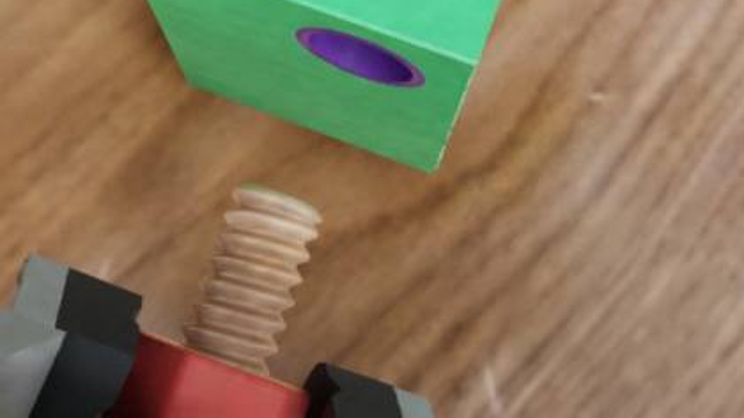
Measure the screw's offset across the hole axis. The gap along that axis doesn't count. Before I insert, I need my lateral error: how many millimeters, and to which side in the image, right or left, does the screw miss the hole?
3.0 mm, left
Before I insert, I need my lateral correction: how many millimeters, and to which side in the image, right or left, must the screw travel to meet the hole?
3.0 mm, right
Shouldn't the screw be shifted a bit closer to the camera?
Yes
